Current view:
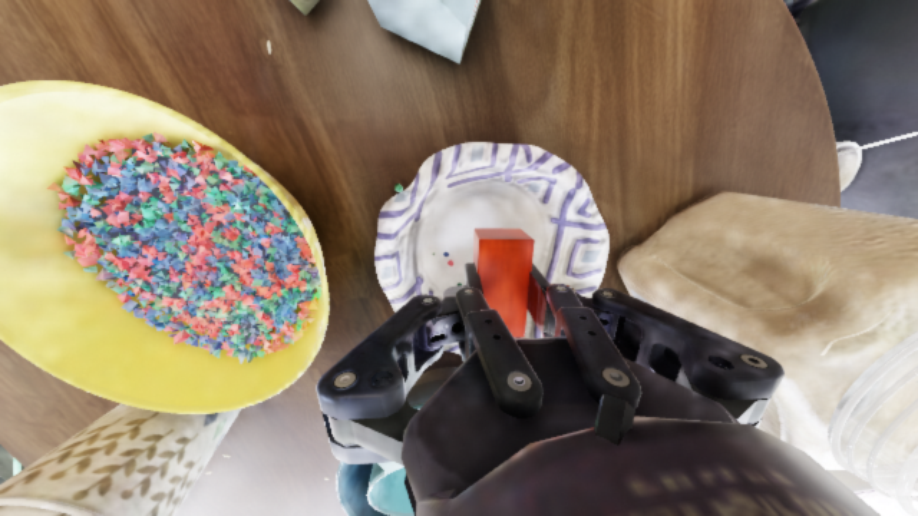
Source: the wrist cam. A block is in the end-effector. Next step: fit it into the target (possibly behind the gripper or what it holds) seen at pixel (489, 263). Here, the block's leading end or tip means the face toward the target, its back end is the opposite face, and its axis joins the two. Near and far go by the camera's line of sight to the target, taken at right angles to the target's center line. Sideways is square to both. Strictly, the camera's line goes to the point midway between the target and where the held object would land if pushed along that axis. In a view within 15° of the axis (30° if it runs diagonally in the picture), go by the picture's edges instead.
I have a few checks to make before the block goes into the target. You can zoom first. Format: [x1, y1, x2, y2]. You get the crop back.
[310, 60, 720, 470]
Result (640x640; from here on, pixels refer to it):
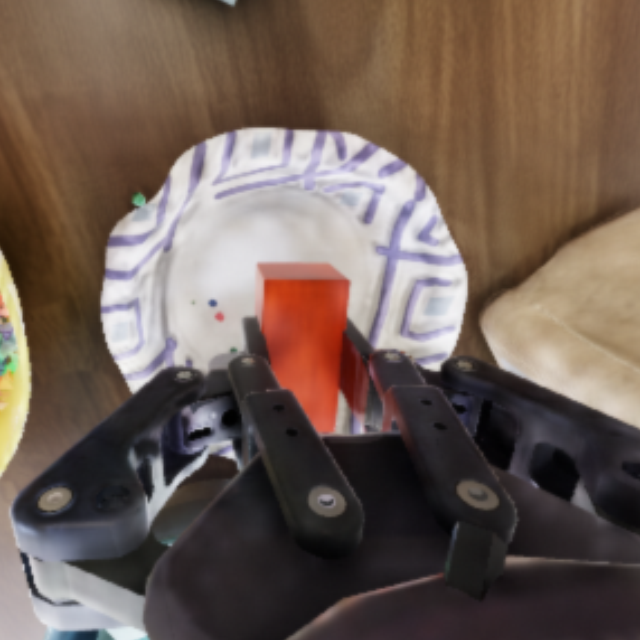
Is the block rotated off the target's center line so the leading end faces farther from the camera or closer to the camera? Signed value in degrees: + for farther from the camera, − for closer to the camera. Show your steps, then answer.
If it were straight, the block would be seen about 26° from end-on
It's seen about 23° from end-on
Its back end leans 26 - 23 = 3° closer to the camera, so its leading end points farther from the camera
Answer: +3
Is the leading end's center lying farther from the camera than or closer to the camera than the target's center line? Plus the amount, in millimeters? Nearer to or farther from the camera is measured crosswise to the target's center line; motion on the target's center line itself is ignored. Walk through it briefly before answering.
Leading end at [288, 332], target at [280, 317]
Gap along the axis ≈ 5.5 mm
Pushed straight in, it lands at [286, 327]
Its miss has a component of 12.0 px farther from the camera
Scale that way ≈ 2.16 px/mm
Offset = 12.0 / 2.16 = 5.6 mm
Answer: 5.6 mm farther
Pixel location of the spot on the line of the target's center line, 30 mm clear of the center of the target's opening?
[293, 348]
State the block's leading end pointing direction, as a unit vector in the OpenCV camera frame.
[-0.05, -0.31, 0.95]
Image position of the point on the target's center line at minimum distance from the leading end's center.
[282, 321]
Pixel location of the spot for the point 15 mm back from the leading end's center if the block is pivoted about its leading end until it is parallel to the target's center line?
[295, 348]
